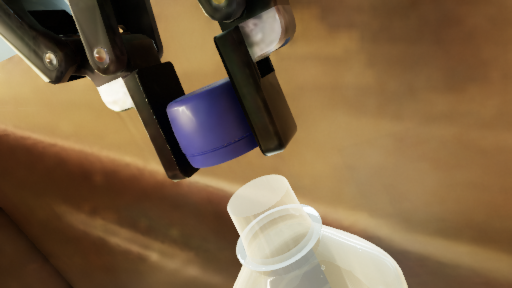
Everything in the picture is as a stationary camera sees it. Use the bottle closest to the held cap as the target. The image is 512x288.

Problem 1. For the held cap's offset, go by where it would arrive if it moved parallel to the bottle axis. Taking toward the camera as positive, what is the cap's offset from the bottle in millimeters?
-1.7 mm
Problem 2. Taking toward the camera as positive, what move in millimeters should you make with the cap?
1.7 mm
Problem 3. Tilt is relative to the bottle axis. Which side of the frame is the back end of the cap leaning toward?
Right
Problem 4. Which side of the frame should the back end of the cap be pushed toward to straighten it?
Left
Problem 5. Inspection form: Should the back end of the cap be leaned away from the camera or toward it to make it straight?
The back end should be leaned 9° toward the camera.
